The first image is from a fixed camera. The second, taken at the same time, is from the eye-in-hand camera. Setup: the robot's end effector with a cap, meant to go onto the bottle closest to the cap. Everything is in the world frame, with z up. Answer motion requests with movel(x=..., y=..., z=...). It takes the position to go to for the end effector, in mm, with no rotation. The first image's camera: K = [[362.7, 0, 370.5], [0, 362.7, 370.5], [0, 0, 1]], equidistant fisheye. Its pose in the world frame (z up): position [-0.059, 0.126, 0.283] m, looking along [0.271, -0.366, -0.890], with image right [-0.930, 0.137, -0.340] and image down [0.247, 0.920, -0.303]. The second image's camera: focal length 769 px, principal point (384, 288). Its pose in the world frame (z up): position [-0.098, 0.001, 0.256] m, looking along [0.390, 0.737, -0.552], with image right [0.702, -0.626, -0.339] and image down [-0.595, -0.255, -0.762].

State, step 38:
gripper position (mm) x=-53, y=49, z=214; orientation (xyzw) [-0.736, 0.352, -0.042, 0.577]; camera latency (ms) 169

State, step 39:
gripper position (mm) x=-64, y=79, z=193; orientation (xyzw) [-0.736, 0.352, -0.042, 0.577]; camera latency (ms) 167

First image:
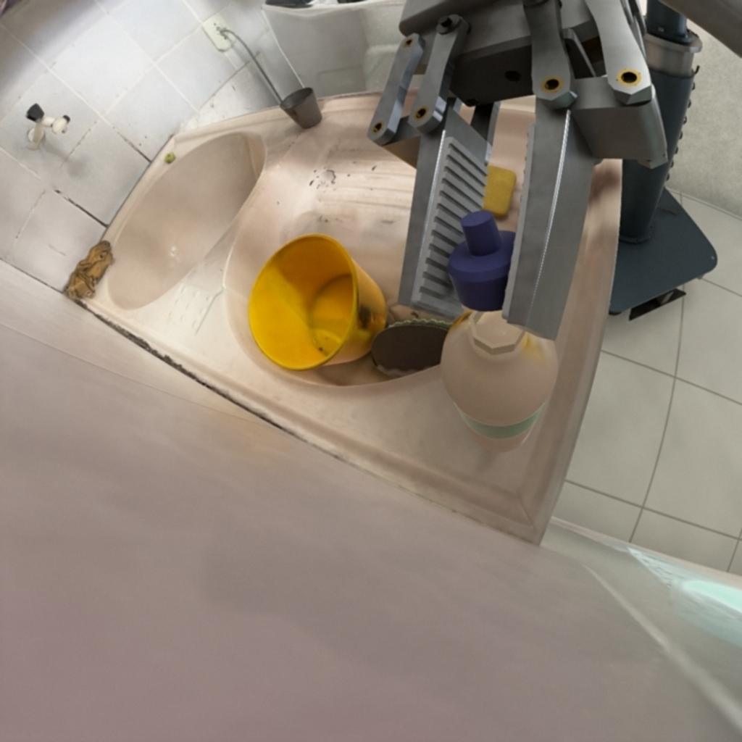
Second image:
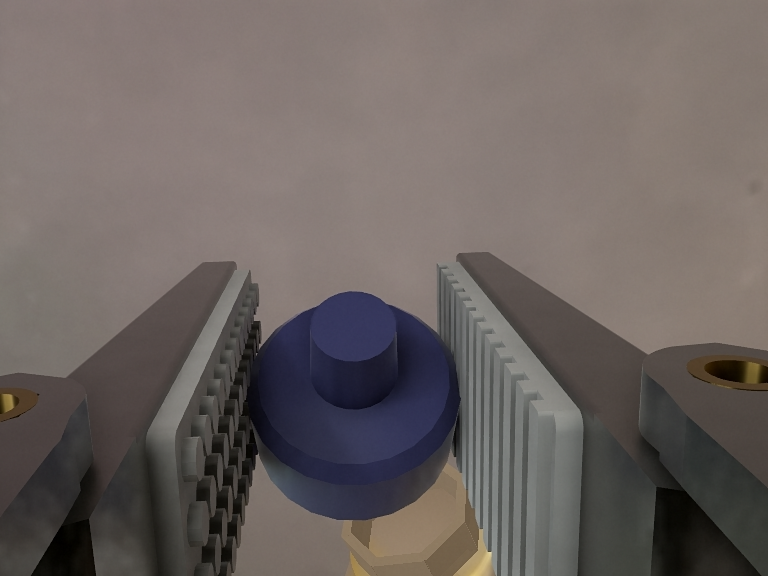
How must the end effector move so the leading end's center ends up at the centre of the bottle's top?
movel(x=-63, y=81, z=173)
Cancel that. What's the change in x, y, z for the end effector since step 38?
x=-11, y=30, z=-21
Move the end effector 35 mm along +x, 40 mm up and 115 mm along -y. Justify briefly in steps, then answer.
Now at x=-64, y=79, z=193
Move by x=35, y=-115, z=40
x: -64 + 35 = -29
y: 79 - 115 = -36
z: 193 + 40 = 233
So: movel(x=-29, y=-36, z=233)
